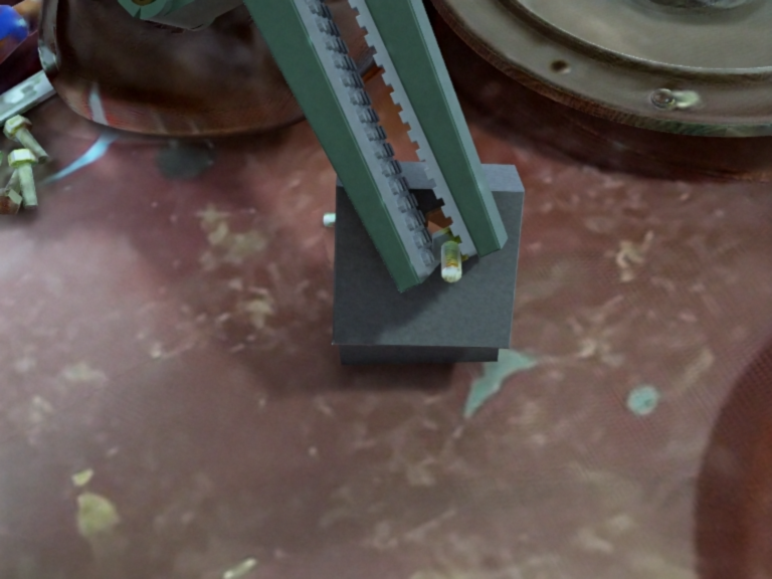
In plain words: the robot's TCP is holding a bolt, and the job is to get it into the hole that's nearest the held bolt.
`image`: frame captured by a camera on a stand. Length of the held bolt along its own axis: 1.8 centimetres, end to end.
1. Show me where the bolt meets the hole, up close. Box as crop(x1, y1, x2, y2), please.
crop(380, 180, 500, 300)
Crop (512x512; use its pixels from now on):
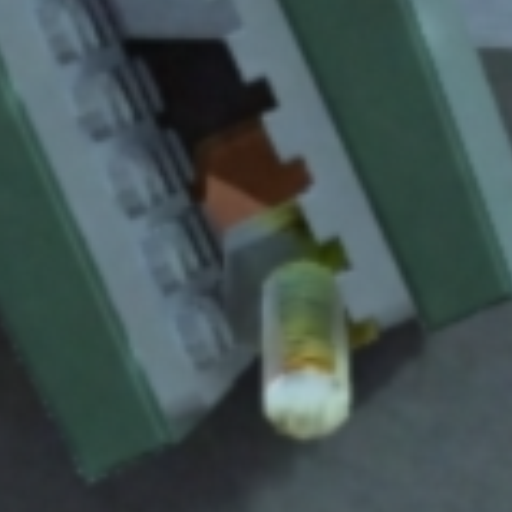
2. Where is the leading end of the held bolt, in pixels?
(300, 269)
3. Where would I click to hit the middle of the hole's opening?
(293, 196)
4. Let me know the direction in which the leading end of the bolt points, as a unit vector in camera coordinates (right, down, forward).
[-0.01, -0.39, 0.92]
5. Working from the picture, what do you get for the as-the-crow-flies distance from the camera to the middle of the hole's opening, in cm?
26.5 cm
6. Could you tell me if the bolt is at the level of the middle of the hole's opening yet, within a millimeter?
no
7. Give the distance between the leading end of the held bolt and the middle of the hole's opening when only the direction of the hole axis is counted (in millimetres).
14.1 mm
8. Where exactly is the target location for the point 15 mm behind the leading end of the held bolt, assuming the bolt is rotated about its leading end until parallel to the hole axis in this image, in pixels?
(323, 387)
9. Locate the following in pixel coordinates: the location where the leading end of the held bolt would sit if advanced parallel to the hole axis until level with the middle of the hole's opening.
(280, 169)
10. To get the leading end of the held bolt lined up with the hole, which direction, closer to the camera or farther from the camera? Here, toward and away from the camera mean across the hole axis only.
farther
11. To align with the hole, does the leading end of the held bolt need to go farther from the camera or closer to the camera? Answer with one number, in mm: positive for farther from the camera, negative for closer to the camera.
+1.6
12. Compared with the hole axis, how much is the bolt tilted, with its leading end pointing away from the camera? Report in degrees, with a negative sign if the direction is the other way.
+1
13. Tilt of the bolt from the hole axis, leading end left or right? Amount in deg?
right, 1°
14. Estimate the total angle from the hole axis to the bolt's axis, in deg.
2°
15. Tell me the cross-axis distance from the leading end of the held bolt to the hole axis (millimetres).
1.7 mm
